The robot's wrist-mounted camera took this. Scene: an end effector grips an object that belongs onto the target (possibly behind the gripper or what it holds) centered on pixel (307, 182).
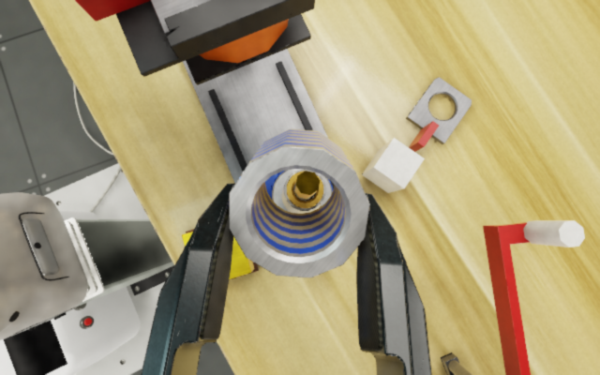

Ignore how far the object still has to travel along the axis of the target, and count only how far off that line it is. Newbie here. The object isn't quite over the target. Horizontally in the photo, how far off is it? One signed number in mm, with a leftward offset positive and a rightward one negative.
+4.2 mm

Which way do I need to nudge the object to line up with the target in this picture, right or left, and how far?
Right, 4.2 mm

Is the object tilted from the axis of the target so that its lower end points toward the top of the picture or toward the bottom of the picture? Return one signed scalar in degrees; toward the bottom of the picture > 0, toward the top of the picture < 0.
-23

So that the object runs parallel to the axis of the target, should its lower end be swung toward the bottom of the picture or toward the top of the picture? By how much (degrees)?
Down, 23°

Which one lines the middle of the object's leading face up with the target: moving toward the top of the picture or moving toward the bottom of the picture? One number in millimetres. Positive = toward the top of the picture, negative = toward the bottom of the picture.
-0.2

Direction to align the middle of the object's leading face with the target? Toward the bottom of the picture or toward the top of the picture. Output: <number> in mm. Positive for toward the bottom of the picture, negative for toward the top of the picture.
0.2

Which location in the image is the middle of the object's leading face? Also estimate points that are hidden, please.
[299, 180]

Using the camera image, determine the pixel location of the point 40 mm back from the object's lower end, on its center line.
[298, 212]

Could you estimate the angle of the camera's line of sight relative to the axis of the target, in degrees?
7°

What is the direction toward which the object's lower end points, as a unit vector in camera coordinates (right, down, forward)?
[0.01, -0.30, 0.96]

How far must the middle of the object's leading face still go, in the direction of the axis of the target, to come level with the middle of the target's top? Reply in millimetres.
Can't tell exactly when looking along the axis: about 5 to 22 mm. A look from the side would help.

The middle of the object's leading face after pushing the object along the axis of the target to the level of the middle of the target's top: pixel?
[299, 182]

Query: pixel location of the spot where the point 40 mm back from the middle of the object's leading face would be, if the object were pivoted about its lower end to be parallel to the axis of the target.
[303, 165]

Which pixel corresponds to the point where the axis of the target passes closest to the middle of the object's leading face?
[309, 180]
